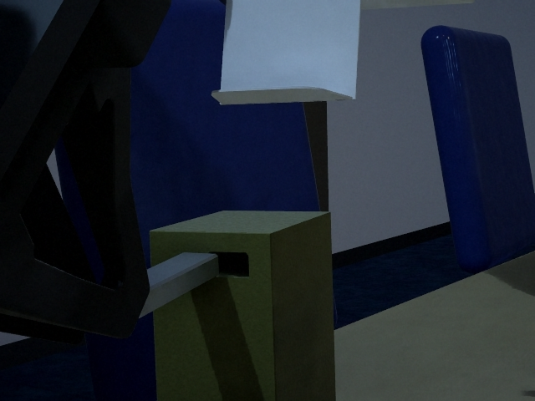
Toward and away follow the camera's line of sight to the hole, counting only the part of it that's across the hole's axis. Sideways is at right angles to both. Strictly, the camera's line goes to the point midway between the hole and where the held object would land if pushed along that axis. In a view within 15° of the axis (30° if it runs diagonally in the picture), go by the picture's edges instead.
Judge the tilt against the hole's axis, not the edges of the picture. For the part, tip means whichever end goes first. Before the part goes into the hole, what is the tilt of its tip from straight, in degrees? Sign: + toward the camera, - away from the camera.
+2°

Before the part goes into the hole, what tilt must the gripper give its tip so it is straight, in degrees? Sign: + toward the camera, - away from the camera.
-2°

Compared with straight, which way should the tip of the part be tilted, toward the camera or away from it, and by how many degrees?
Away from the camera, 2°

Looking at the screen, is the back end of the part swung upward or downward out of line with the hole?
downward

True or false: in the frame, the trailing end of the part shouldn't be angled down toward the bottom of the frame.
True

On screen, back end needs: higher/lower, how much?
Higher, 3°

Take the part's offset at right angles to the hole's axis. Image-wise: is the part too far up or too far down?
Too far up

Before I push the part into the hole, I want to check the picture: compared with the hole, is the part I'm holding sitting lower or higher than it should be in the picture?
higher

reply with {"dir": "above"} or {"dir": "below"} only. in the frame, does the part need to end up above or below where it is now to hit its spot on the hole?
{"dir": "below"}

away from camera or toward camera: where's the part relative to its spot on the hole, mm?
away from camera, 8 mm

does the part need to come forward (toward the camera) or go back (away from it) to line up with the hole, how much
forward, 8 mm
